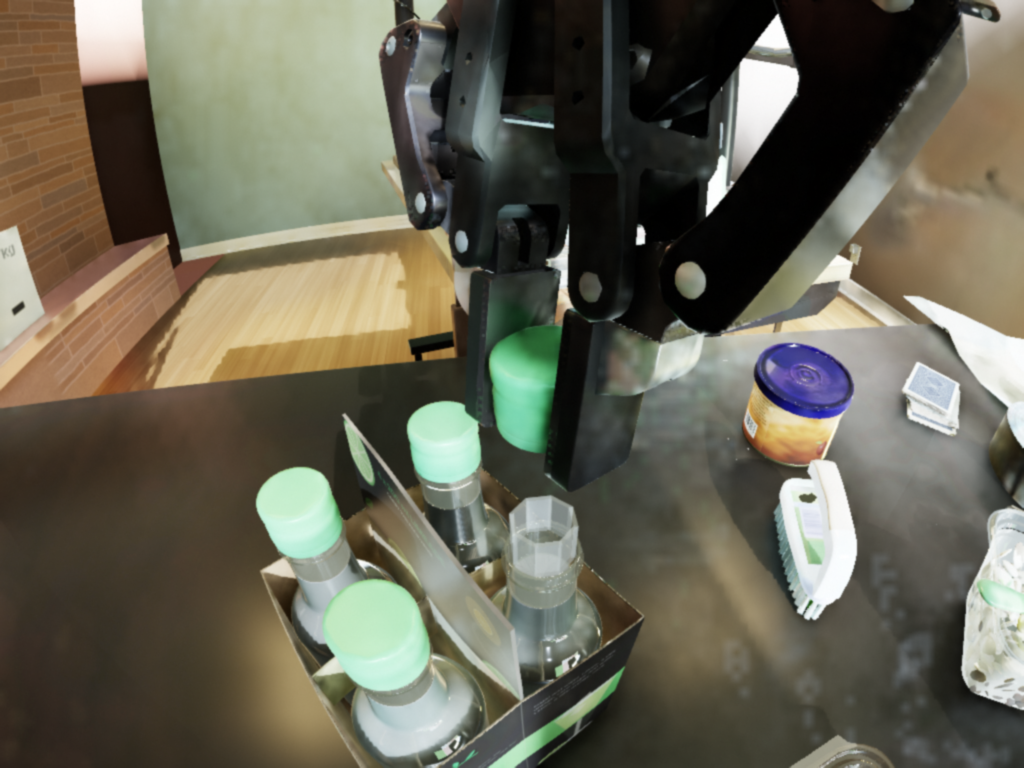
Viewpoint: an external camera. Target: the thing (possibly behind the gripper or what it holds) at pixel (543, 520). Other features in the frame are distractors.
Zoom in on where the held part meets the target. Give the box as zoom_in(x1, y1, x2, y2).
zoom_in(370, 300, 740, 670)
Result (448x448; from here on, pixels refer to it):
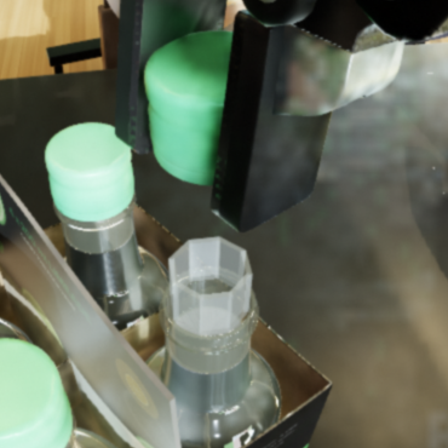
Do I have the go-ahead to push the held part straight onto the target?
No. Tilt the held part's top 3° to the right, pivoting on its bottom. Then slide it straight on.
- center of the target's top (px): (209, 266)
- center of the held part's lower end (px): (217, 142)
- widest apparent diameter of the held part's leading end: 129 px
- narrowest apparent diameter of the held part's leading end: 82 px
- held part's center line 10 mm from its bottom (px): (215, 101)
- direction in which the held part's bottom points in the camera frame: [0.08, 0.81, 0.57]
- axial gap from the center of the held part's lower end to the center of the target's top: 38.4 mm
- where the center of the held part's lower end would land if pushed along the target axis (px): (214, 270)
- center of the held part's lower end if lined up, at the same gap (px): (212, 139)
